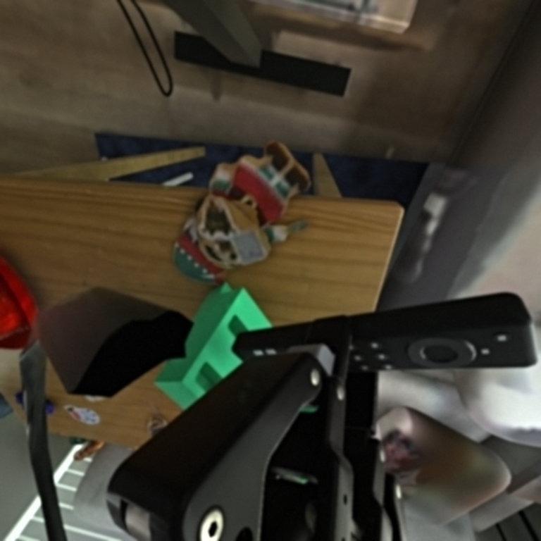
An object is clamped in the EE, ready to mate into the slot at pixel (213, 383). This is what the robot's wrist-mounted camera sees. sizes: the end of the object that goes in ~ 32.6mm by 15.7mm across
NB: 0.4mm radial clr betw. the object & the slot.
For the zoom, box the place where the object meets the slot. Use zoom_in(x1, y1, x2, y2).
zoom_in(120, 240, 400, 520)
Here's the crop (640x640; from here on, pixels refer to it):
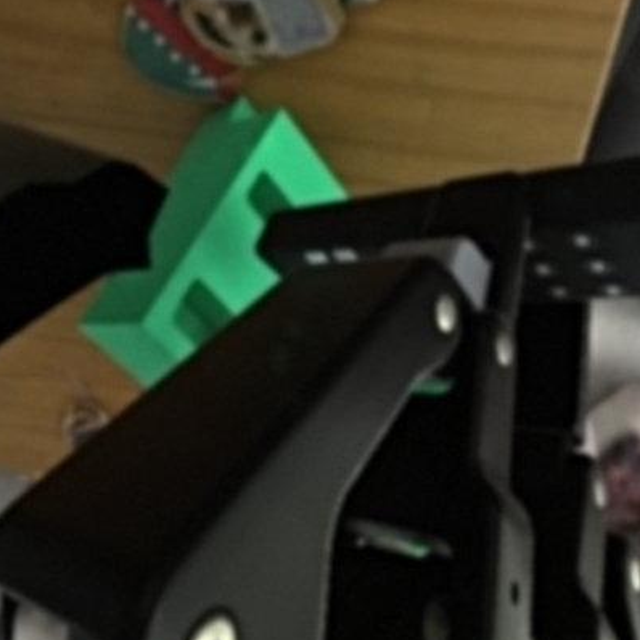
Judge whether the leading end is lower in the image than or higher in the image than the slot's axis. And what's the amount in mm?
higher, 19.8 mm
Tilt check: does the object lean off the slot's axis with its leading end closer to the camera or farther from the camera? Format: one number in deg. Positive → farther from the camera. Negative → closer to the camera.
+1
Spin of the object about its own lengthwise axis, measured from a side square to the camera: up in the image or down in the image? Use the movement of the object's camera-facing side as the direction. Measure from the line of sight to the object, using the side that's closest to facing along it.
up
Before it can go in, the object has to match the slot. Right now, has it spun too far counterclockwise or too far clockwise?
counterclockwise
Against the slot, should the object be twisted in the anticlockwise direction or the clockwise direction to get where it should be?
clockwise
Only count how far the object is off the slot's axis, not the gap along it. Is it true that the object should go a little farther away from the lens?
No
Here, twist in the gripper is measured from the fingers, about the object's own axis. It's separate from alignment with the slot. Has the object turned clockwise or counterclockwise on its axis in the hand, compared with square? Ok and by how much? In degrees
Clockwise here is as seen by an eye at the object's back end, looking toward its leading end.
counterclockwise, 6°
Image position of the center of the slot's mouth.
(214, 328)
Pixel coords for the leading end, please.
(286, 258)
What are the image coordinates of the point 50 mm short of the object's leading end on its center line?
(421, 247)
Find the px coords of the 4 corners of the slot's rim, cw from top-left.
(196, 274), (255, 336), (232, 382), (167, 320)
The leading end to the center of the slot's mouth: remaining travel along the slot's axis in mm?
26.6 mm
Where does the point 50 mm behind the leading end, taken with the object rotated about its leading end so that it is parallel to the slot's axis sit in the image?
(422, 245)
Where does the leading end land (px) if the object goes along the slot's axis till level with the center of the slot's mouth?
(229, 264)
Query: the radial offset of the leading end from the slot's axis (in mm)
20.6 mm
